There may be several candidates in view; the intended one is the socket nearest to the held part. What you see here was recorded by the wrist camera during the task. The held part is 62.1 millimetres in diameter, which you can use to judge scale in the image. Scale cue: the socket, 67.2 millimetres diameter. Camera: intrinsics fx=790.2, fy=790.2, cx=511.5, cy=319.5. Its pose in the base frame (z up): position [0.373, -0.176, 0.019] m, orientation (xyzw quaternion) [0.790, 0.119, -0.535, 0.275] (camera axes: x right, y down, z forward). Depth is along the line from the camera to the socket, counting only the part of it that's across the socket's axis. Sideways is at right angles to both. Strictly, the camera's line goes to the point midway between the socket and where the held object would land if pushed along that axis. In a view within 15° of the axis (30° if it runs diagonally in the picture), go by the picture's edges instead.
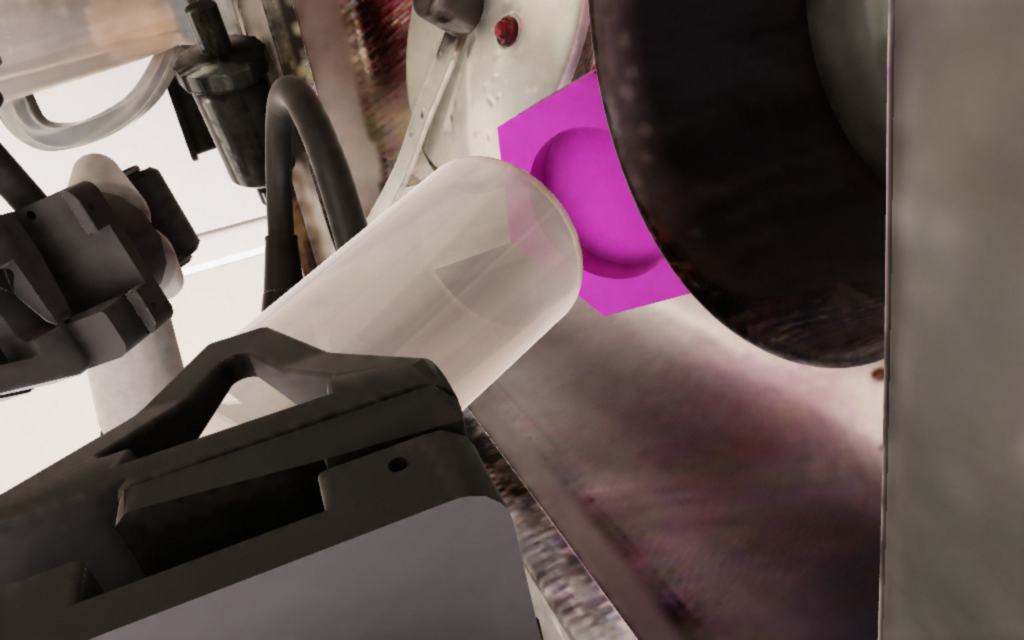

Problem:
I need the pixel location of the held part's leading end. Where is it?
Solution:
[496, 247]
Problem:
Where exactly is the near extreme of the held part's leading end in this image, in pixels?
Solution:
[555, 195]
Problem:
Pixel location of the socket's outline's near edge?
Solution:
[653, 162]
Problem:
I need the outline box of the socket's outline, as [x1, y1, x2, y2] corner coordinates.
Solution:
[529, 127, 675, 278]
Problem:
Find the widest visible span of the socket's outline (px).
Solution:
165 px
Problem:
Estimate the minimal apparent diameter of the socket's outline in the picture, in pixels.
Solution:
130 px
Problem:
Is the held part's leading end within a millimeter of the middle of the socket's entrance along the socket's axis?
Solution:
No
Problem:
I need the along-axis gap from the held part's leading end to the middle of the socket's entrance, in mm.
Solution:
78 mm
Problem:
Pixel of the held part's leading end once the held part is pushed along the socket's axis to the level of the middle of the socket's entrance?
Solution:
[610, 155]
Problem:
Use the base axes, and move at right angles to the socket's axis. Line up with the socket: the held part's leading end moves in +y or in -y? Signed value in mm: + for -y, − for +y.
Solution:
23
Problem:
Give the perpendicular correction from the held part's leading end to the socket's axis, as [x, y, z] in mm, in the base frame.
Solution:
[-5.5, -23.1, 3.5]
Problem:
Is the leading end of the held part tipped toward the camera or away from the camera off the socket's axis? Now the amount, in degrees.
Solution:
Away, 5.1 degrees
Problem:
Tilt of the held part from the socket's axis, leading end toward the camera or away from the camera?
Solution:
Away
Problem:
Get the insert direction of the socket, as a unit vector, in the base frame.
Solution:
[-0.53, 0.00, -0.85]
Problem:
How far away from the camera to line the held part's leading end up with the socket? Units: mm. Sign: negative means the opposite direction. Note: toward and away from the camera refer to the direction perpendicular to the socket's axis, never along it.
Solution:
21
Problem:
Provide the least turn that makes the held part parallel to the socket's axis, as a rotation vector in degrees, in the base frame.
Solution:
[2, -5, -1]
